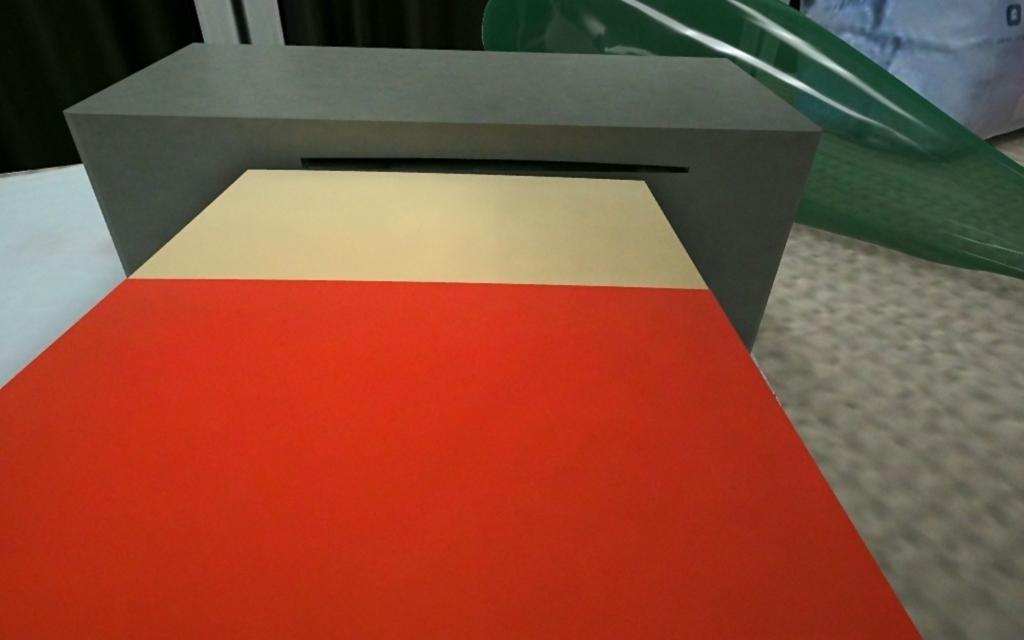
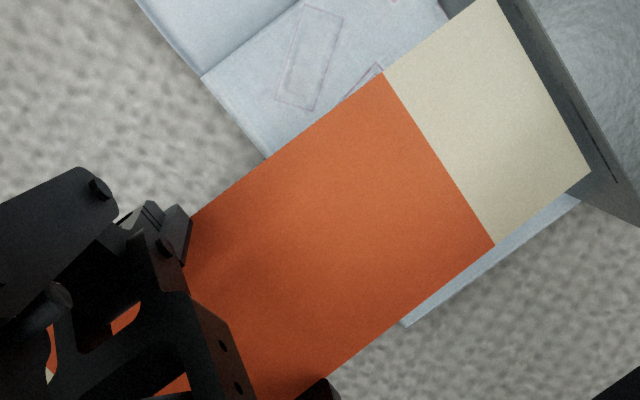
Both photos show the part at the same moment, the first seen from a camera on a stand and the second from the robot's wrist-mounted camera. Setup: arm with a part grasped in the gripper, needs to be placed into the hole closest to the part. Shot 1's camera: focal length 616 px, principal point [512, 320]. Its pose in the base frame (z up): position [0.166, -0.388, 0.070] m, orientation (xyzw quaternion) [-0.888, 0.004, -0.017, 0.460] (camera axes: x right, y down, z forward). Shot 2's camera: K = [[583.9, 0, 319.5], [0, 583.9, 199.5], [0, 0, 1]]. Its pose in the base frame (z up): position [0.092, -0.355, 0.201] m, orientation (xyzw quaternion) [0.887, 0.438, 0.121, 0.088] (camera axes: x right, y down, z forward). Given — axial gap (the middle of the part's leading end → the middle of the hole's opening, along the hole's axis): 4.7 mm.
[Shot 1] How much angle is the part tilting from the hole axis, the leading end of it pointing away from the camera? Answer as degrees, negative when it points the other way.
+4
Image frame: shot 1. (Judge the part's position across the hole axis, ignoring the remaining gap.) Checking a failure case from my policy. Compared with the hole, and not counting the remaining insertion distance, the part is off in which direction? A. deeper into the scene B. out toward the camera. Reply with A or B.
A
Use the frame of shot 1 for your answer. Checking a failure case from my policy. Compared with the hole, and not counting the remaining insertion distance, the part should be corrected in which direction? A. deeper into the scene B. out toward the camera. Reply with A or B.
B
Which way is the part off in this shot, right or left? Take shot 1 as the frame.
It's off to the left.
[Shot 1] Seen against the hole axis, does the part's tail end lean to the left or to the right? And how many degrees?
1° left
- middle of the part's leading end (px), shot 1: [447, 175]
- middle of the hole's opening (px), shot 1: [497, 164]
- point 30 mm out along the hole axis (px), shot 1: [498, 245]
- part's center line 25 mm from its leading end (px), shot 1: [432, 233]
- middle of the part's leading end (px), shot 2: [543, 85]
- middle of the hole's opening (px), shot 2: [569, 98]
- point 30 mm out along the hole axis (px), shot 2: [491, 157]
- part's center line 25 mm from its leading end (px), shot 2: [479, 134]
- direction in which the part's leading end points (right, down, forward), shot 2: [0.79, -0.61, 0.02]
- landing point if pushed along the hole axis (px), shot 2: [556, 76]
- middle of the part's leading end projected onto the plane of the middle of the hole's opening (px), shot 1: [449, 165]
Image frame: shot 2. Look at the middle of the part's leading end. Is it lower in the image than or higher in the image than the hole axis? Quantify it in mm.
8.0 mm higher
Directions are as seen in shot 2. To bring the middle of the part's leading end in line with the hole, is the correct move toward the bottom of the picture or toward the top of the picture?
down
